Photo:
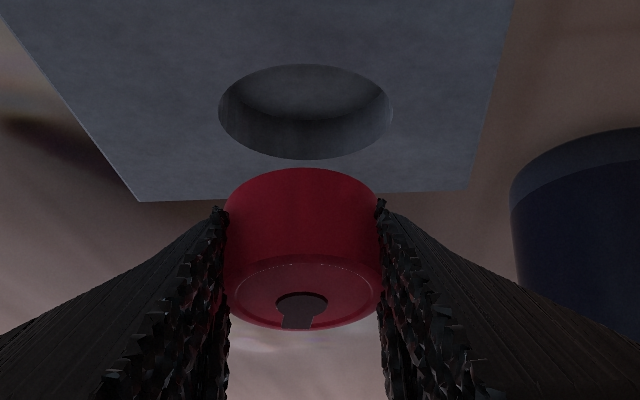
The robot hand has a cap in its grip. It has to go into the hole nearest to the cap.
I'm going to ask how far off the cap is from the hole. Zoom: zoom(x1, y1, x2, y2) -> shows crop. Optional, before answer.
zoom(130, 0, 520, 390)
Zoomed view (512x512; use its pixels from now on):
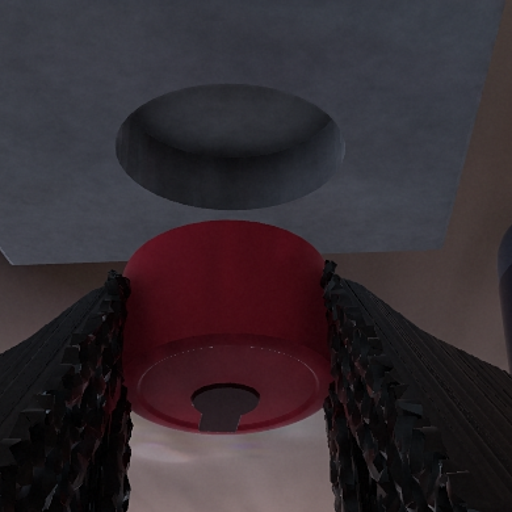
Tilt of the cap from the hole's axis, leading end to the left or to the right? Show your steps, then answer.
Leading end at (226, 281)
10 mm back along its center line: (227, 337)
If it were straight, that would be at (225, 342)
The difference has a component of 1.8 px to the right
At about 6.71 px/mm, that's 1.8 / 6.71 = 0.3 mm
Its back end leans asin(0.3 / 10) = 2° that way, so its leading end points to the left
Final answer: left
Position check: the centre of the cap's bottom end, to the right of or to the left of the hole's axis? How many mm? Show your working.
Leading end at (226, 281), hole at (230, 154)
Gap along the axis ≈ 23.1 mm
Pushed straight in, it lands at (227, 155)
Its miss has a component of 2.5 px to the left
Scale that way ≈ 6.02 px/mm
Offset = 2.5 / 6.02 = 0.4 mm
Final answer: 0.4 mm left
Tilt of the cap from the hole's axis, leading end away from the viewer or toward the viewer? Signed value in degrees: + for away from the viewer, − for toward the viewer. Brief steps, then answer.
Leading end at (226, 281)
10 mm back along its center line: (227, 337)
If it were straight, that would be at (225, 342)
The difference has a component of 3.9 px toward the viewer
At about 2.4 px/mm, that's 3.9 / 2.4 = 1.6 mm
Its back end leans asin(1.6 / 10) = 9° that way, so its leading end points away from the viewer
Final answer: 9
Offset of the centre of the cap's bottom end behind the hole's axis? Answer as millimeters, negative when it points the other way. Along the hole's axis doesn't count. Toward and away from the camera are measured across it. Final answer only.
0.4
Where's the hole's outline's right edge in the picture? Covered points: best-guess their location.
(344, 156)
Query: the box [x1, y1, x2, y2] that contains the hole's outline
[115, 84, 345, 210]
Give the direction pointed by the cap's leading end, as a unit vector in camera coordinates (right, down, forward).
[-0.03, -0.82, 0.58]
